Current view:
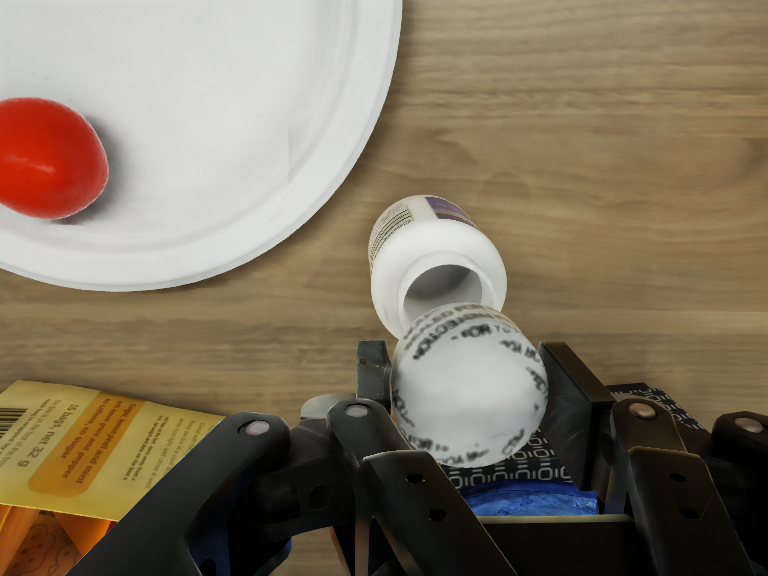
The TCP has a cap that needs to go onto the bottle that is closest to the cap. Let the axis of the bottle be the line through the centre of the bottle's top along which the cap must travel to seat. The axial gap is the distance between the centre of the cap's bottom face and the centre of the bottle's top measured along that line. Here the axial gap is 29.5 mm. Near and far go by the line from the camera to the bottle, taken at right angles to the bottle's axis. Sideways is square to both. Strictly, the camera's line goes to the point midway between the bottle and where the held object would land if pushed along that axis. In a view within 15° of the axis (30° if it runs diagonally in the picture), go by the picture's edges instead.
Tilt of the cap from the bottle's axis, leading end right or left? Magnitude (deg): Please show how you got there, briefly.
Leading end at [461, 369]
10 mm back along its center line: [468, 384]
If it were straight, that would be at [467, 385]
The difference has a component of 1.0 px right
At about 3.99 px/mm, that's 1.0 / 3.99 = 0.3 mm
Its rear end leans asin(0.3 / 10) = 2° that way, so its leading end points left
Answer: left, 2°
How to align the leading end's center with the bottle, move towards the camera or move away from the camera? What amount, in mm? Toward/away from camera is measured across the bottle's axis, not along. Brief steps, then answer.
Leading end at [461, 369], bottle at [448, 308]
Gap along the axis ≈ 29.5 mm
Pushed straight on, it lands at [446, 330]
Its miss has a component of 19.3 px away from the camera
Scale that way ≈ 3.03 px/mm
Offset = 19.3 / 3.03 = 6.4 mm
Answer: towards, 6.4 mm
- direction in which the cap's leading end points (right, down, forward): [-0.06, -0.27, 0.96]
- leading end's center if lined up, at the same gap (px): [463, 344]
